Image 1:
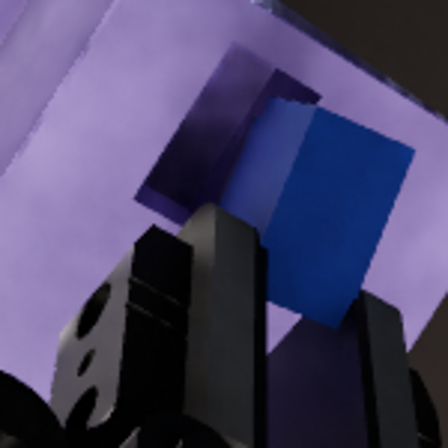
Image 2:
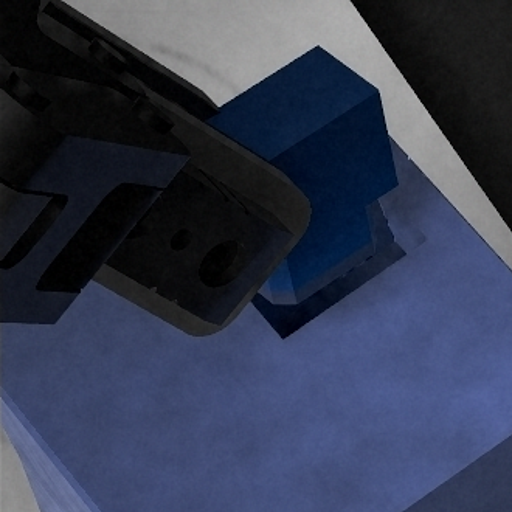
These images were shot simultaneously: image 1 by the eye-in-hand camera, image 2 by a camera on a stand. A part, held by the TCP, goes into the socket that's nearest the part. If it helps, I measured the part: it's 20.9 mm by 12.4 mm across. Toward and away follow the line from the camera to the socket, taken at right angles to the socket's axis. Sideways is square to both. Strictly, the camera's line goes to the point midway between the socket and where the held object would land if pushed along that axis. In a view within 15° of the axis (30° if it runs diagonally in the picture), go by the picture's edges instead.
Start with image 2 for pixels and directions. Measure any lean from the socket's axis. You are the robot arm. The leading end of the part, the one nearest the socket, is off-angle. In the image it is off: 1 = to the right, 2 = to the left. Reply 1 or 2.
2
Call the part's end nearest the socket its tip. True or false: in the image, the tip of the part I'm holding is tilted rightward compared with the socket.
False
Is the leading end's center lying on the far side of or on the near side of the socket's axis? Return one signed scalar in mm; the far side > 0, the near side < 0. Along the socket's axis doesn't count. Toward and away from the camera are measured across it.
-4.3
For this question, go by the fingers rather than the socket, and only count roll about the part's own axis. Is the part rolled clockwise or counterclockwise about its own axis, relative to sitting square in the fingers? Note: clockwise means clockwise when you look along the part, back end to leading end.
Counterclockwise
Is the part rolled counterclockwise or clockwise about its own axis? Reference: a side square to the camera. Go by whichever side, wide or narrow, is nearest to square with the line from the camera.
Counterclockwise
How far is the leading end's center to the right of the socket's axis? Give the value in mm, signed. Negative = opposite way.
-1.5
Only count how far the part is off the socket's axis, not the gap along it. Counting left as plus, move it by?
-1.5 mm
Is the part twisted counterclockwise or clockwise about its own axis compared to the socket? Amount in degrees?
Counterclockwise, 7 degrees
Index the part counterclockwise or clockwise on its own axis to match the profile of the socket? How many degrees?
Clockwise, 7 degrees
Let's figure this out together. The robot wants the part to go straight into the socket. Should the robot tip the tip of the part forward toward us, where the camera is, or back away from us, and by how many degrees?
Back away from us, 10 degrees.
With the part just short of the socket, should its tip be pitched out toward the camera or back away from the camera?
Back away from the camera
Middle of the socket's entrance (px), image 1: (228, 146)
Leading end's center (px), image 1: (254, 191)
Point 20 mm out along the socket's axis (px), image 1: (285, 200)
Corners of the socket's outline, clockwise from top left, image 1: (233, 40), (322, 95), (223, 250), (132, 199)
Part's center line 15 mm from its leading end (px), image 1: (296, 206)
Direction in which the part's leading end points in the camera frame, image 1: [-0.32, -0.01, 0.95]
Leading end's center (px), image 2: (316, 263)
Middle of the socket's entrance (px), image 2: (326, 255)
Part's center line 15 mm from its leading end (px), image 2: (296, 175)
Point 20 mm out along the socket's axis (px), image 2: (288, 164)
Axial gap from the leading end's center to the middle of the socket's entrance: 4.9 mm
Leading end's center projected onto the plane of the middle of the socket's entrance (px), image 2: (325, 285)
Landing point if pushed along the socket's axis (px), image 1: (241, 178)
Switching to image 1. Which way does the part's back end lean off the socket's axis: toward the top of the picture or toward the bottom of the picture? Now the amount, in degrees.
Up, 12 degrees
